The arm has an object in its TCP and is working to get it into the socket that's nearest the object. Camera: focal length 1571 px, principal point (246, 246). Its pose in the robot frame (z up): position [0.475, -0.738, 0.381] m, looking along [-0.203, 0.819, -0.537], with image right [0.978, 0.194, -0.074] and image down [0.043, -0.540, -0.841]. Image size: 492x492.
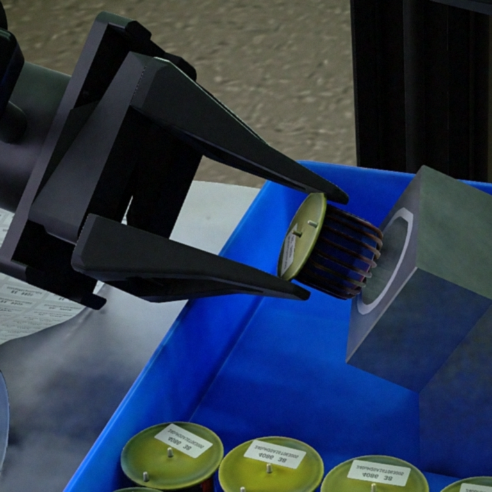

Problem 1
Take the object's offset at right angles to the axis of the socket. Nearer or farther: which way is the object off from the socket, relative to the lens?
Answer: Farther
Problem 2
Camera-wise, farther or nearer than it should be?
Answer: Farther
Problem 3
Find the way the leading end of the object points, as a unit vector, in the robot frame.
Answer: [0.84, 0.17, -0.51]
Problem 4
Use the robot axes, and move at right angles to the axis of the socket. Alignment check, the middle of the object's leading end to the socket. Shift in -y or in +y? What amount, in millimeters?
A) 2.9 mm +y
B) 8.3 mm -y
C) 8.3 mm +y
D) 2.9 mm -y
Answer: B
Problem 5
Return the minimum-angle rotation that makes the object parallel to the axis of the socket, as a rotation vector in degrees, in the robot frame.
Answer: [-1, -2, -3]
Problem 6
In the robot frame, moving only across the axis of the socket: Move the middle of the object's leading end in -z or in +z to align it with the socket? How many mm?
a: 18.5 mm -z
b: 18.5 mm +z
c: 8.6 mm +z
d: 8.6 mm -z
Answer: c
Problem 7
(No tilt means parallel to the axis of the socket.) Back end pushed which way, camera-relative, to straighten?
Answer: Away from the camera.
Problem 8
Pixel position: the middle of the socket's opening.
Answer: (384, 259)
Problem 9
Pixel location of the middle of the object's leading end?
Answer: (365, 263)
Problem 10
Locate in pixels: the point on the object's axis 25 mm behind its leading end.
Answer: (303, 237)
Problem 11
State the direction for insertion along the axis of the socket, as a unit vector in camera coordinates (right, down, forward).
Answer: [0.90, 0.38, 0.19]
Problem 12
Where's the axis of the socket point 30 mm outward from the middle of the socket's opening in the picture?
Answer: (307, 225)
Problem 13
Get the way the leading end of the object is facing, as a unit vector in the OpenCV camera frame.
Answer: [0.89, 0.38, 0.25]
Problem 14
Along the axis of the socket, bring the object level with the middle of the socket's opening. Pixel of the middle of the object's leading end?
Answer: (370, 265)
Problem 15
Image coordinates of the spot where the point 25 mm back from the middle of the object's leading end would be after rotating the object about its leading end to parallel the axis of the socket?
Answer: (302, 236)
